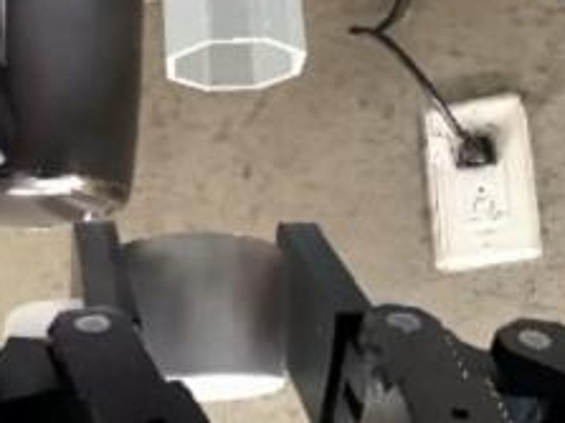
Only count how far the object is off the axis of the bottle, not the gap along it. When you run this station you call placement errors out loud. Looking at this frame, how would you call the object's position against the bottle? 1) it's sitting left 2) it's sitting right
1
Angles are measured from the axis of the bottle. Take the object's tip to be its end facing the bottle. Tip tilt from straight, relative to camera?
5° away from the camera.
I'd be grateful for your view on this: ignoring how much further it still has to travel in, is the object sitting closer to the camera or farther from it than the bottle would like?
farther
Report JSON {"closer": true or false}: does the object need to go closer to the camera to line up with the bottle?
{"closer": true}
